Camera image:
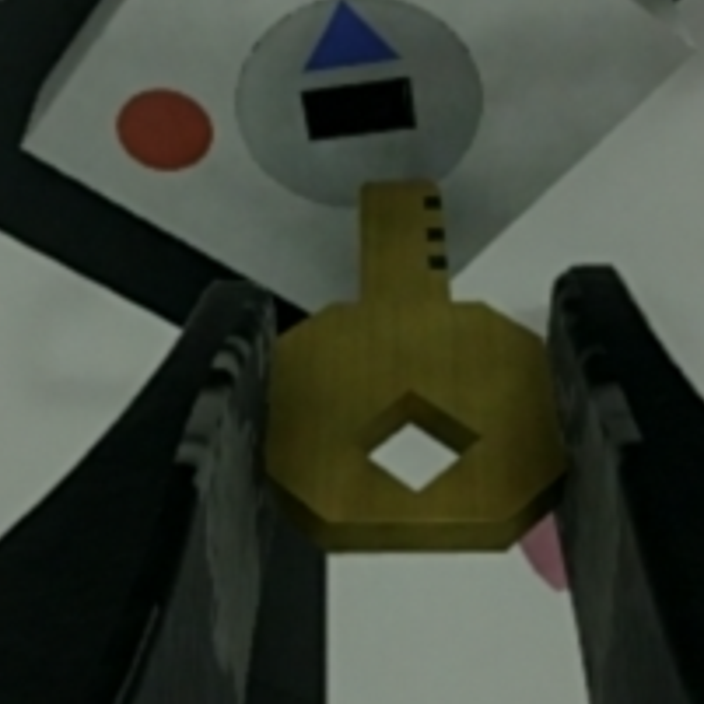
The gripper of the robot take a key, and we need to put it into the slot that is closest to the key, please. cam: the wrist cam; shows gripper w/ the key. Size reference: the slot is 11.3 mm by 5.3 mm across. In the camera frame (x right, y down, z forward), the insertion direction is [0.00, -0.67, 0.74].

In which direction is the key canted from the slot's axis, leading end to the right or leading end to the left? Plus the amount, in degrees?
0 deg
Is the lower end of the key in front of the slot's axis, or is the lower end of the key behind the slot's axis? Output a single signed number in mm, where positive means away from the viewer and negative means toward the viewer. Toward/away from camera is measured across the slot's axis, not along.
7.7
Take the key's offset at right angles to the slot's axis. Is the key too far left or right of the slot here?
right
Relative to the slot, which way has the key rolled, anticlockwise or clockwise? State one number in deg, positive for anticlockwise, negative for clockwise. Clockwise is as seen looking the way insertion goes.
-7
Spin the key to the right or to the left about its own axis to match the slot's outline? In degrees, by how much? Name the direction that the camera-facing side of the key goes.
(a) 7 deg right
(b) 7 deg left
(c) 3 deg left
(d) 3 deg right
b
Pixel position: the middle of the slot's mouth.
(358, 109)
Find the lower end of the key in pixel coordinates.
(397, 186)
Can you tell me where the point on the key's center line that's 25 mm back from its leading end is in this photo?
(405, 323)
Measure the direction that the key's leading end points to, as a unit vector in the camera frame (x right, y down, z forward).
[0.01, -0.68, 0.74]
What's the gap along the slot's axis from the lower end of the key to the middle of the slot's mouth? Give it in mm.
5.4 mm
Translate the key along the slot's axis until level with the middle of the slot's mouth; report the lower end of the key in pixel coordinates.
(395, 161)
